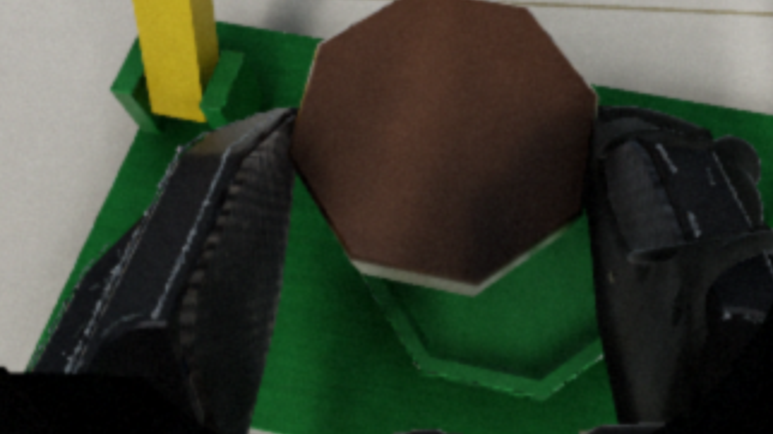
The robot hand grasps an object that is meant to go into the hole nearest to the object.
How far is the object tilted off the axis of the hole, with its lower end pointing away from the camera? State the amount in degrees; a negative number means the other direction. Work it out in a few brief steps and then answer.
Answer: If it were straight, the object would be seen about 25° from end-on
It's seen about 15° from end-on
Its top leans 25 - 15 = 10° toward the camera, so its lower end points away from the camera
=> +10
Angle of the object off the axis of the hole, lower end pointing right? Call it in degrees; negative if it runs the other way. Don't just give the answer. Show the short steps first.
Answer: Lower end at (444, 155)
10 mm back along its center line: (444, 139)
If it were straight, that would be at (443, 128)
The difference has a component of 1.7 px right
At about 6.29 px/mm, that's 1.7 / 6.29 = 0.3 mm
Its top leans asin(0.3 / 10) = 2° that way, so its lower end points left
=> -2
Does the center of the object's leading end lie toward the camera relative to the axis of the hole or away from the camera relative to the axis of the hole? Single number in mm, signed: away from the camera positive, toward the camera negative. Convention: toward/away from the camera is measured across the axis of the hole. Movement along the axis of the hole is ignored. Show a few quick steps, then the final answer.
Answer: Lower end at (444, 155), hole at (506, 241)
Gap along the axis ≈ 25.4 mm
Pushed straight in, it lands at (444, 209)
Its miss has a component of 25.0 px away from the camera
Scale that way ≈ 4.8 px/mm
Offset = 25.0 / 4.8 = 5.2 mm
=> +5.2
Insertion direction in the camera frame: [0.01, 0.51, 0.86]
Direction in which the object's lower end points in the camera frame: [0.01, 0.35, 0.94]
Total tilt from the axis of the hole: 10°
